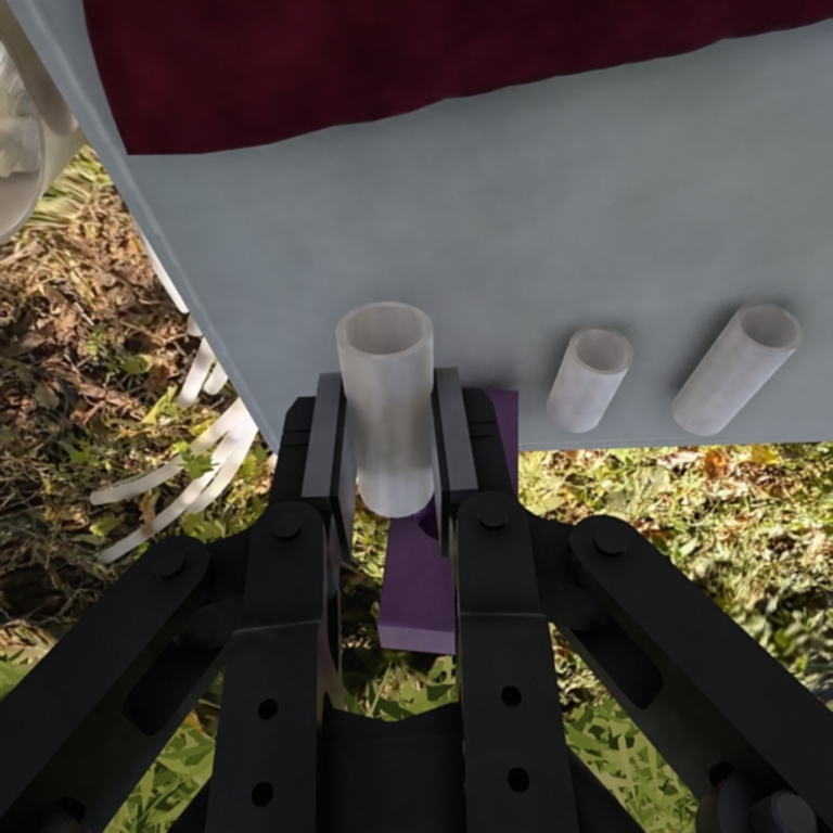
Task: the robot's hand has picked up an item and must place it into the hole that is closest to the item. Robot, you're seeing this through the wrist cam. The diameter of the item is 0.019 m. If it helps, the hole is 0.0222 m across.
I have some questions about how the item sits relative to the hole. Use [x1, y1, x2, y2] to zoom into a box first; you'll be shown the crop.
[240, 210, 700, 670]
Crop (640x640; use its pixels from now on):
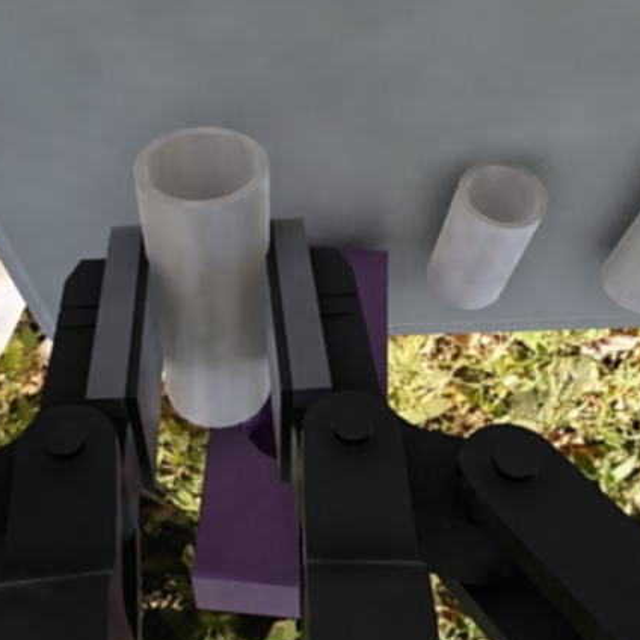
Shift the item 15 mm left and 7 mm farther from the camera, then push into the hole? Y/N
No. That move goes the wrong way. Tilt the item's rear end 3° right and 13° closer to the camera, pivoting on its leading end. Move the item 15 mm right and 7 mm farther from the camera. Then guide it straight in.
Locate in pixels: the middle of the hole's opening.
(292, 413)
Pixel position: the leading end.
(218, 384)
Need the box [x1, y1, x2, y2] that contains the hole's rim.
[241, 367, 342, 462]
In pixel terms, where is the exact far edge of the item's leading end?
(224, 345)
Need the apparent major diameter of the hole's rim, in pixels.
102
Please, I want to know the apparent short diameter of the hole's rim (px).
94
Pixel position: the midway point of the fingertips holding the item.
(211, 290)
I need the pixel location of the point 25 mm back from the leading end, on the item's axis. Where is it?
(211, 289)
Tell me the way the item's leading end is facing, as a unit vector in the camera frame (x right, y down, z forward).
[0.03, 0.71, 0.71]
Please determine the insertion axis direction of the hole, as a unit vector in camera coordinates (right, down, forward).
[-0.02, 0.52, 0.85]
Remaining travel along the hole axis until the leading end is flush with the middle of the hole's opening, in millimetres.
28 mm
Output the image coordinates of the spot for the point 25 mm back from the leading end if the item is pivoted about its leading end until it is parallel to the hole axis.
(216, 319)
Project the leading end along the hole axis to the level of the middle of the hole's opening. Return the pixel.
(220, 439)
